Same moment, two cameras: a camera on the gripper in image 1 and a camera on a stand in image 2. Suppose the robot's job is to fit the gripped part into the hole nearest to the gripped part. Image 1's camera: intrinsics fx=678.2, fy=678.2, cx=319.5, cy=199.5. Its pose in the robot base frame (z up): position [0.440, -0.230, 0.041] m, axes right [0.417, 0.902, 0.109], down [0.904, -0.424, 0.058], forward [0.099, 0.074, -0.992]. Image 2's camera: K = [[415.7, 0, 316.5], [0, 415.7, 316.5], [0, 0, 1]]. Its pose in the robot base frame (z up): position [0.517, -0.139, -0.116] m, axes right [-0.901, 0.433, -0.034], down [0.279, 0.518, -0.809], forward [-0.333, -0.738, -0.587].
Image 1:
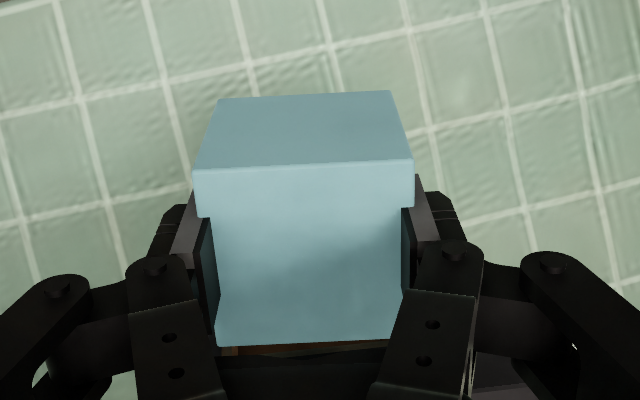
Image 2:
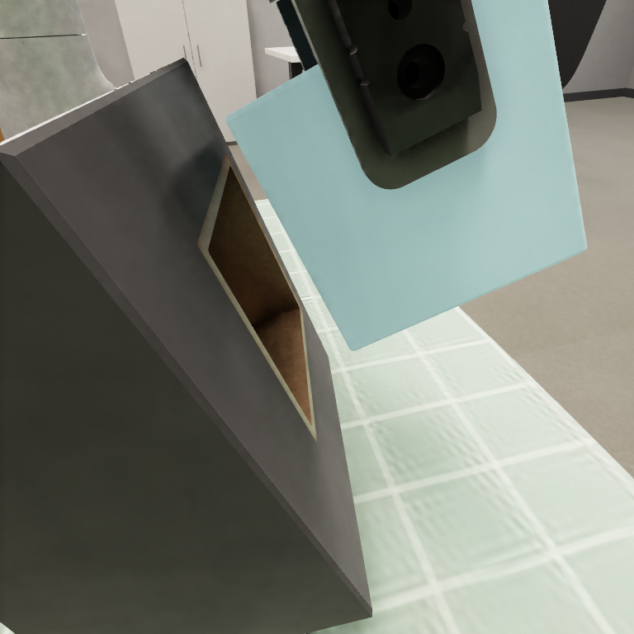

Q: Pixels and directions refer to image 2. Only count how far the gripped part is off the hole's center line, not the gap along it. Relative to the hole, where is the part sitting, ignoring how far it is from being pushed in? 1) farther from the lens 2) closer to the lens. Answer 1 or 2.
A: 2
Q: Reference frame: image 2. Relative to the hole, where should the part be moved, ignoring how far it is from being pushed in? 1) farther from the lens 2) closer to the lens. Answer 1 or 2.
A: 1
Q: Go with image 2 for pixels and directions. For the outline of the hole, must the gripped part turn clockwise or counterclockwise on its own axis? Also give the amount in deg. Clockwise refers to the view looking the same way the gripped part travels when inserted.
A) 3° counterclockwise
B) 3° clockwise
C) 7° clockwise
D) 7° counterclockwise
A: D
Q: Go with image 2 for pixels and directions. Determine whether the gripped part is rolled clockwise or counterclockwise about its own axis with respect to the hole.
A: clockwise
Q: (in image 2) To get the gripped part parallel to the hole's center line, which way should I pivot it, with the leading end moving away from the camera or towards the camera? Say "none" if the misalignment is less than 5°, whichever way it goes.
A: none
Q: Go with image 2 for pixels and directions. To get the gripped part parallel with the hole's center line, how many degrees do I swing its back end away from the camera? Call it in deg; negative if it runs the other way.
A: 1
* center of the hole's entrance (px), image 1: (313, 301)
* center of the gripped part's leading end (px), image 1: (313, 287)
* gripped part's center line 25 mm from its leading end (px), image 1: (309, 212)
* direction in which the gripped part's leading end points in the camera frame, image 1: [0.05, 0.89, 0.46]
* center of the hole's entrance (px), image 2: (268, 288)
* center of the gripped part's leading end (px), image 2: (294, 216)
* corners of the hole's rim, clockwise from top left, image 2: (230, 164), (299, 307), (312, 427), (207, 251)
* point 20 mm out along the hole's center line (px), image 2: (340, 262)
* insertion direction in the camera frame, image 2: [-0.93, 0.33, 0.13]
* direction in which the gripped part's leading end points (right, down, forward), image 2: [-0.90, 0.41, 0.17]
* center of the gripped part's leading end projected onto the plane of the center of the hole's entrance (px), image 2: (242, 236)
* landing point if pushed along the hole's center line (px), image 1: (315, 327)
